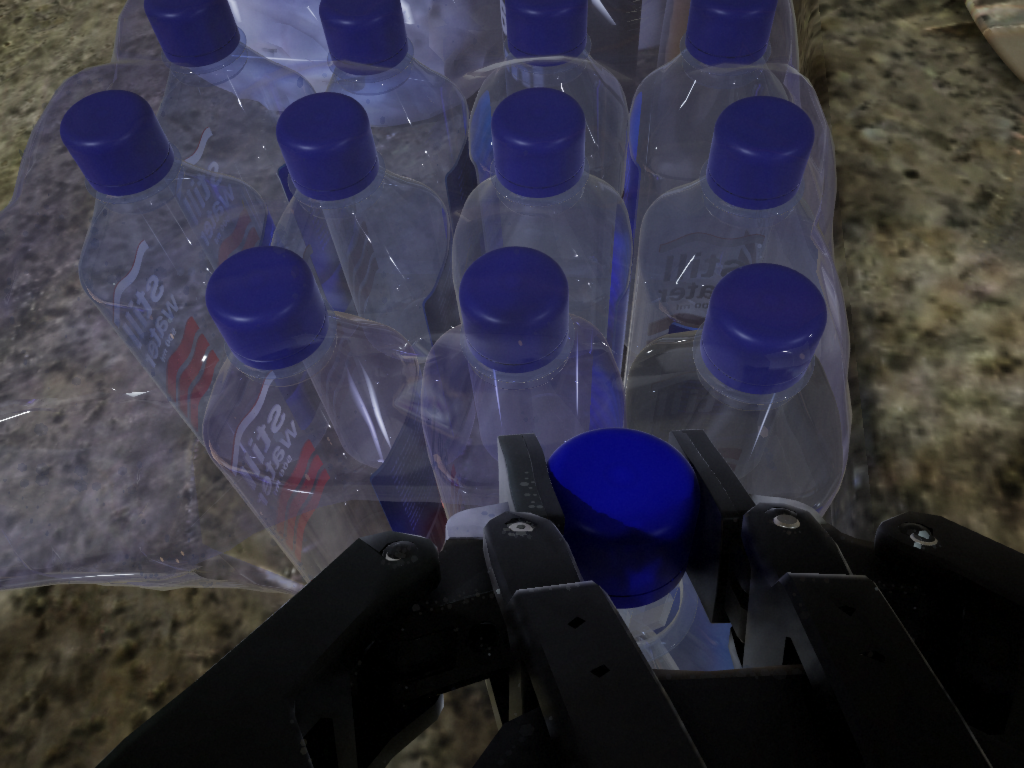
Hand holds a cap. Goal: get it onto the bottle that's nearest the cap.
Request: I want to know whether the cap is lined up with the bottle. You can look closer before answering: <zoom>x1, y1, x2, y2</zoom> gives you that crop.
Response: <zoom>470, 380, 770, 680</zoom>
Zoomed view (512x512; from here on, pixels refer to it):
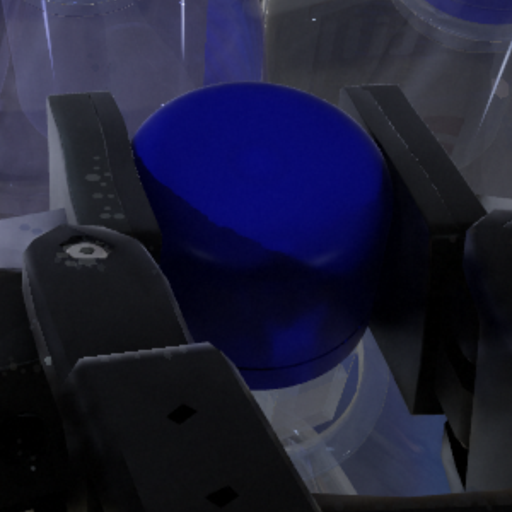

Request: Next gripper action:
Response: Tilt the cap's top 16.4° toward the camera, pivoting on its leading end. Shift the cap 0.0033 m right. Then push it straight on.

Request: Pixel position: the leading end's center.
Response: (244, 283)

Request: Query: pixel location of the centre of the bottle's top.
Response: (269, 304)

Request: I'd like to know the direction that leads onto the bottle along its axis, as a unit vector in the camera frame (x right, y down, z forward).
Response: [0.05, 0.54, 0.84]

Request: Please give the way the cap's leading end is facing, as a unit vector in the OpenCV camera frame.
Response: [0.01, 0.76, 0.65]

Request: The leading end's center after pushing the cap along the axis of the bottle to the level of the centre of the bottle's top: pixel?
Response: (241, 301)
